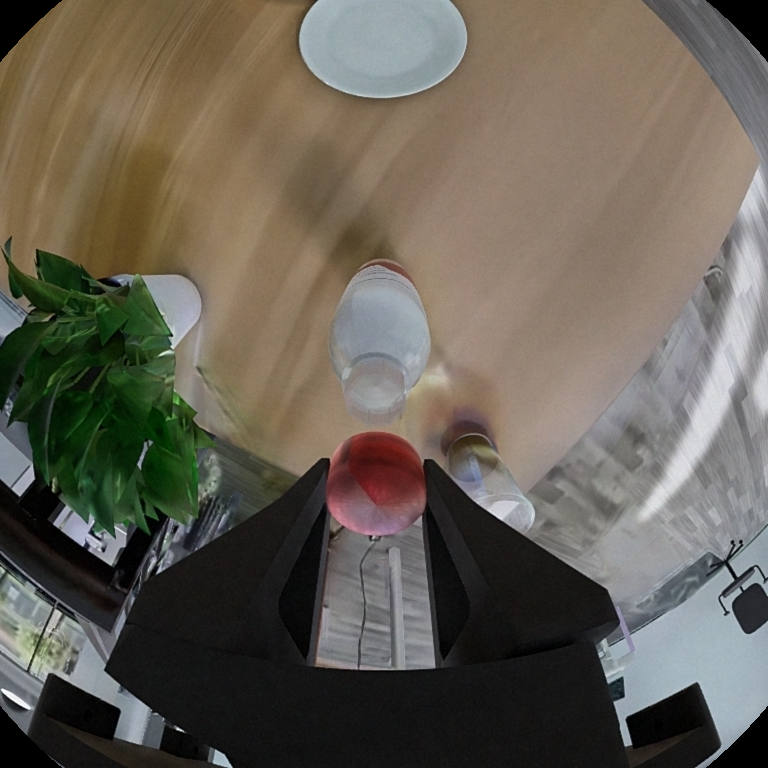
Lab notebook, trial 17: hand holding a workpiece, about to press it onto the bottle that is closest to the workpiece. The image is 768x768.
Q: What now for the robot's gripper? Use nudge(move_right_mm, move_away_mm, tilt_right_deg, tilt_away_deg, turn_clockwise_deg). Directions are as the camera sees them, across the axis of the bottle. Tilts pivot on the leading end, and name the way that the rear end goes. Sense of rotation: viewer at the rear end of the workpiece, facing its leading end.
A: nudge(-1.7, -7.0, -1, 3, 0)

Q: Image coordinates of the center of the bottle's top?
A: (375, 401)

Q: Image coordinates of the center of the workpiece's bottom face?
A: (376, 470)

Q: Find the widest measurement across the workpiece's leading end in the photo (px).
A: 92 px

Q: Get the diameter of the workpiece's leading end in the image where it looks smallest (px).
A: 72 px

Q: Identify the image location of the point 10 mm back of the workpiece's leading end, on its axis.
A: (376, 489)

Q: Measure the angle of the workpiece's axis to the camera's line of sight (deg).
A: 39 deg

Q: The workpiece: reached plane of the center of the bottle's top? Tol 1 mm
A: No

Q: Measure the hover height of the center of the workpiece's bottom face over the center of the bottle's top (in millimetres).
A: 34.6 mm

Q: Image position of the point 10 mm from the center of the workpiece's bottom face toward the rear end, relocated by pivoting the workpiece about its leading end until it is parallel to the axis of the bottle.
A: (376, 491)

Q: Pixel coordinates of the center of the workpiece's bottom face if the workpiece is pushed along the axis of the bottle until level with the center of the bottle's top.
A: (378, 415)

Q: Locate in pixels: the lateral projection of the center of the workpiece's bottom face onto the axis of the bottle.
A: (372, 455)
